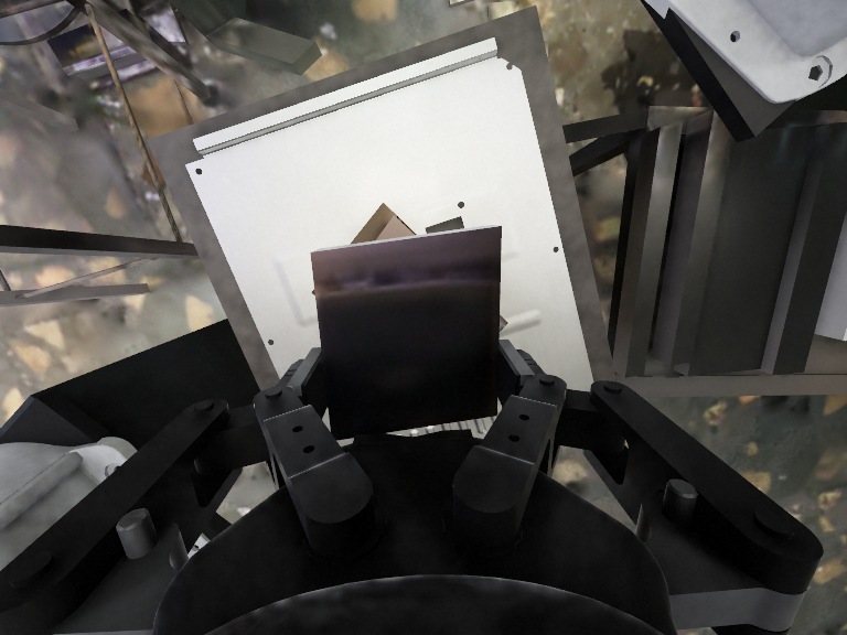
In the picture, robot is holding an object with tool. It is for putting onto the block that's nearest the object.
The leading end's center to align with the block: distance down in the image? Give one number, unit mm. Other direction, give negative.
+4.8

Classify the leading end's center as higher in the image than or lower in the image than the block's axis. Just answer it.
higher
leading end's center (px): [409, 330]
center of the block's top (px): [410, 317]
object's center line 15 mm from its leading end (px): [409, 342]
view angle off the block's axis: 12°
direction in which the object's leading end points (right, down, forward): [-0.04, -0.29, 0.96]

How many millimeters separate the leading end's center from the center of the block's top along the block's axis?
Unclear when looking along the axis: roughly 48 to 69 mm. A side view would help.
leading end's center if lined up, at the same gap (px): [409, 340]
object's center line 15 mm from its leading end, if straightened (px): [409, 338]
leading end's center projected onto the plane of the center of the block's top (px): [409, 309]
